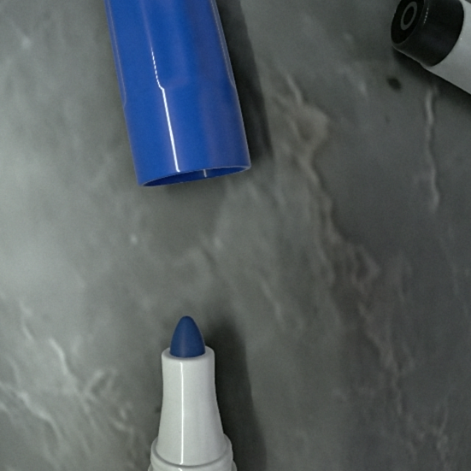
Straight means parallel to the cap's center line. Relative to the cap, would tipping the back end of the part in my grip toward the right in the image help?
Yes
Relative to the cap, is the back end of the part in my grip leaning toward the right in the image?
No
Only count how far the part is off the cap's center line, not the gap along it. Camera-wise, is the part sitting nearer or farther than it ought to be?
nearer
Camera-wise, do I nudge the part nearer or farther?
farther
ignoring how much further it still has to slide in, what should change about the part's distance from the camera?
make it farther
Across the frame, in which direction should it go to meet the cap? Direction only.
right
